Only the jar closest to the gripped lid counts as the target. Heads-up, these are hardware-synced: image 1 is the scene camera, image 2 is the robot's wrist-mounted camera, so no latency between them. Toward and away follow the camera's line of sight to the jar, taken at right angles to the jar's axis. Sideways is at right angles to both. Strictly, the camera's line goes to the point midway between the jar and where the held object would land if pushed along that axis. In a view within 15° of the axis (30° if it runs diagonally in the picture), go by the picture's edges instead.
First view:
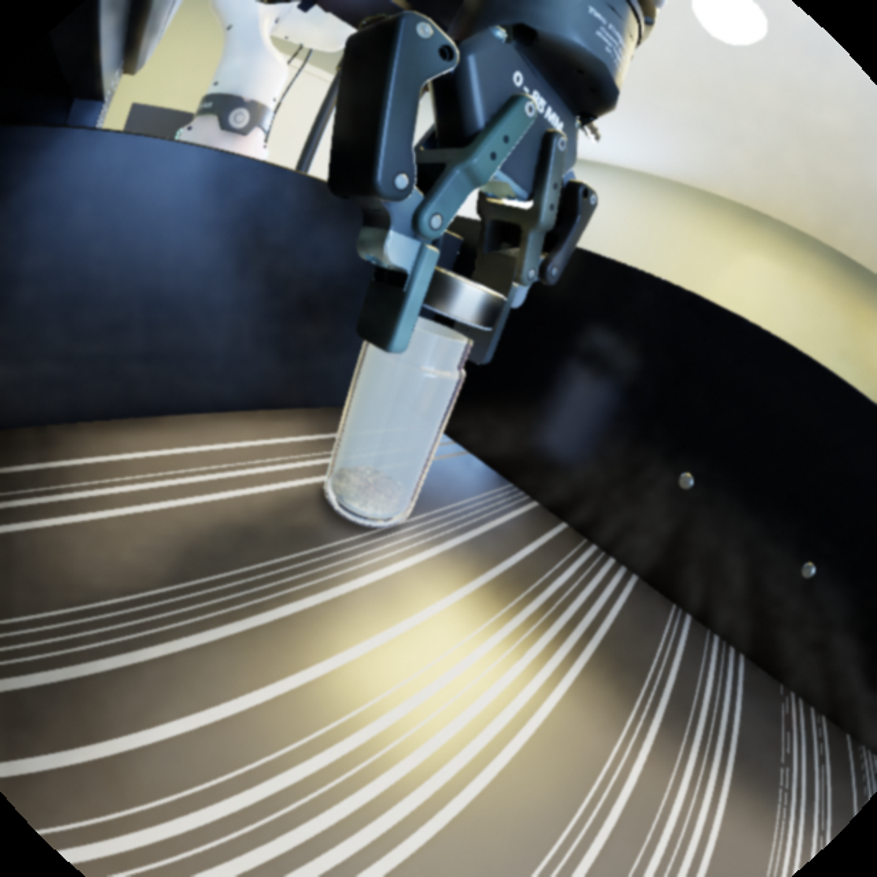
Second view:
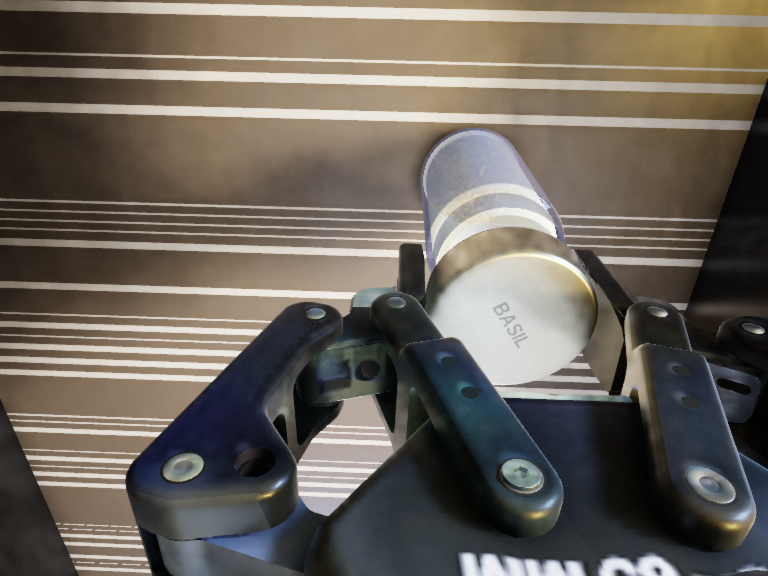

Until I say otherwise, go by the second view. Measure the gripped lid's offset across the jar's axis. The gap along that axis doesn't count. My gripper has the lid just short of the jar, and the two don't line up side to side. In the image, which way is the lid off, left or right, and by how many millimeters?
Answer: Left, 1.8 mm
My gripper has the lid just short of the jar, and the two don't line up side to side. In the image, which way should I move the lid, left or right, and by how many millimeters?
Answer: Right, 1.8 mm
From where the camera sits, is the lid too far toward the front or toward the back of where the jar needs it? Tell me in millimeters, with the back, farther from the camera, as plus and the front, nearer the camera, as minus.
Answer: +3.0 mm
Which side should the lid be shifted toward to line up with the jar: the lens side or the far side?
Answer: the lens side
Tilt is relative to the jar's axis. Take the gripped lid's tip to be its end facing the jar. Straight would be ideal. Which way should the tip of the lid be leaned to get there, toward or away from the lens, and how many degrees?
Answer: Away from the lens, 4°
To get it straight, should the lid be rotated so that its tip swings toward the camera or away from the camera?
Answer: Away from the camera
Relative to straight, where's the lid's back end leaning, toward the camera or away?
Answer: It's leaning away from the camera.
